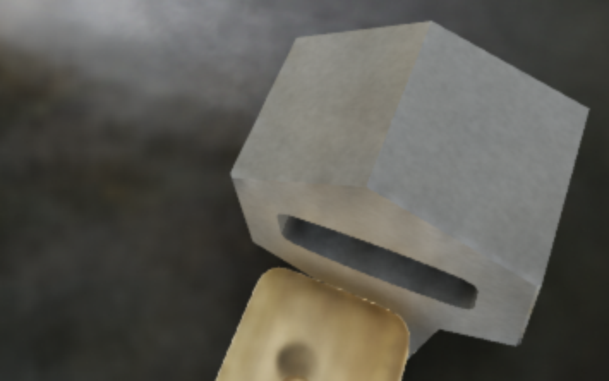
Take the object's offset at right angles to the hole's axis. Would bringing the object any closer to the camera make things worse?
No
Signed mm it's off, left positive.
3 mm
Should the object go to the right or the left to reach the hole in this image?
The right
